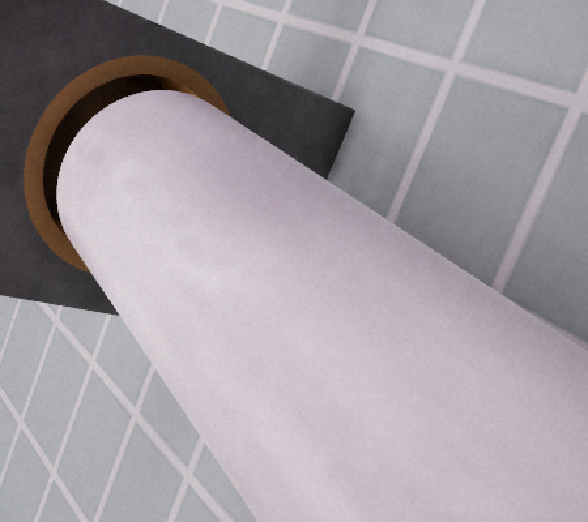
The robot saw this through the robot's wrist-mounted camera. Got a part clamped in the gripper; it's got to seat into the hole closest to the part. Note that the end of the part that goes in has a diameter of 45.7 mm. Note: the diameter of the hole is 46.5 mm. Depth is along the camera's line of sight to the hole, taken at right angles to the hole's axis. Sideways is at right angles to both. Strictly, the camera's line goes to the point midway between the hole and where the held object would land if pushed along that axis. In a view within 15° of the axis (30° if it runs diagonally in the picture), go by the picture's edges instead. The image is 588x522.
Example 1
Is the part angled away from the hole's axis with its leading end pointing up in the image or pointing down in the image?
up

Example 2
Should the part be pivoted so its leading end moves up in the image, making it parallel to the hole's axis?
no

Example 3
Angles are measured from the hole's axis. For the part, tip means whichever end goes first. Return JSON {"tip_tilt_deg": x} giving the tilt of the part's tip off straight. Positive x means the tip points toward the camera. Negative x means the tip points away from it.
{"tip_tilt_deg": -5}

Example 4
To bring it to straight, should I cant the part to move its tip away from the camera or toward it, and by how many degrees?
Tip toward the camera, 5°
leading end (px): (154, 185)
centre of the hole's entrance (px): (137, 171)
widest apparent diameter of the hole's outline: 193 px
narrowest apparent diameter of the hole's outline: 170 px
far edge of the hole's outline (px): (202, 216)
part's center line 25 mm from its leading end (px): (193, 224)
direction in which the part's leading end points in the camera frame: [-0.45, -0.39, 0.80]
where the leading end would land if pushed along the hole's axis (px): (135, 172)
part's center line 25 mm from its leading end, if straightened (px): (206, 222)
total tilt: 7 degrees
